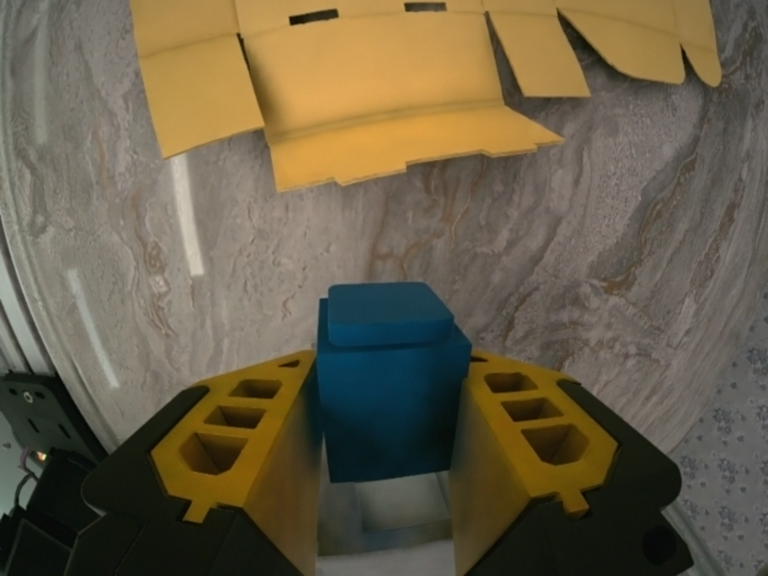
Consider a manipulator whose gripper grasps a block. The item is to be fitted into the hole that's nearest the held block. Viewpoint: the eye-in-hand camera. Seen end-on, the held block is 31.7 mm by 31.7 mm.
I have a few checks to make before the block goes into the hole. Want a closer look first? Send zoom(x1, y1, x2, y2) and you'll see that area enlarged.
zoom(210, 216, 570, 576)
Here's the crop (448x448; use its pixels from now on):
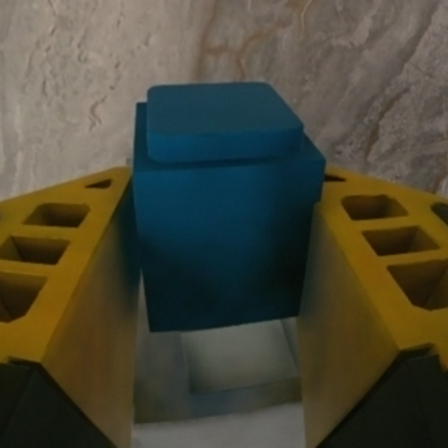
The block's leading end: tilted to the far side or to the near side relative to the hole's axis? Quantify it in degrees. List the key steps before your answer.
Leading end at (215, 276)
30 mm back along its center line: (217, 165)
If it were straight, that would be at (216, 177)
The difference has a component of 13.7 px to the far side
At about 3.16 px/mm, that's 13.7 / 3.16 = 4.3 mm
Its rear end leans asin(4.3 / 30) = 8° that way, so its leading end points to the near side
Answer: Near side, 8 deg
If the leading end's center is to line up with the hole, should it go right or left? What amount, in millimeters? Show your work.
Leading end at (215, 276), hole at (245, 329)
Gap along the axis ≈ 22.4 mm
Pushed straight in, it lands at (215, 326)
Its miss has a component of 30.1 px left
Scale that way ≈ 3.75 px/mm
Offset = 30.1 / 3.75 = 8.0 mm
Answer: Right, 8.0 mm
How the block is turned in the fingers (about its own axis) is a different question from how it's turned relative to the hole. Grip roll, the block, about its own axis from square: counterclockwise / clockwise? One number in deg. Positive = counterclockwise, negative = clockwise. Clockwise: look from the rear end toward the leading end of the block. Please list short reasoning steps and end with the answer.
Across its leading end, its midline runs from (147, 281) to (281, 269)
Square in the fingers, that would run from (147, 275) to (283, 275)
So it's rolled about 8° counterclockwise
Answer: 8
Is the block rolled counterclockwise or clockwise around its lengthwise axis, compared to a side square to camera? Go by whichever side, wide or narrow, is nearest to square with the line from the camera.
Counterclockwise
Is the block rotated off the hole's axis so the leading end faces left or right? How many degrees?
0 deg
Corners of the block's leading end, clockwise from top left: (145, 240), (265, 230), (301, 316), (149, 333)
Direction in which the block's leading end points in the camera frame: [-0.01, 0.95, 0.32]
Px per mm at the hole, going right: 3.7
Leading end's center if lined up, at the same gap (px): (250, 279)
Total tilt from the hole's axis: 8 deg
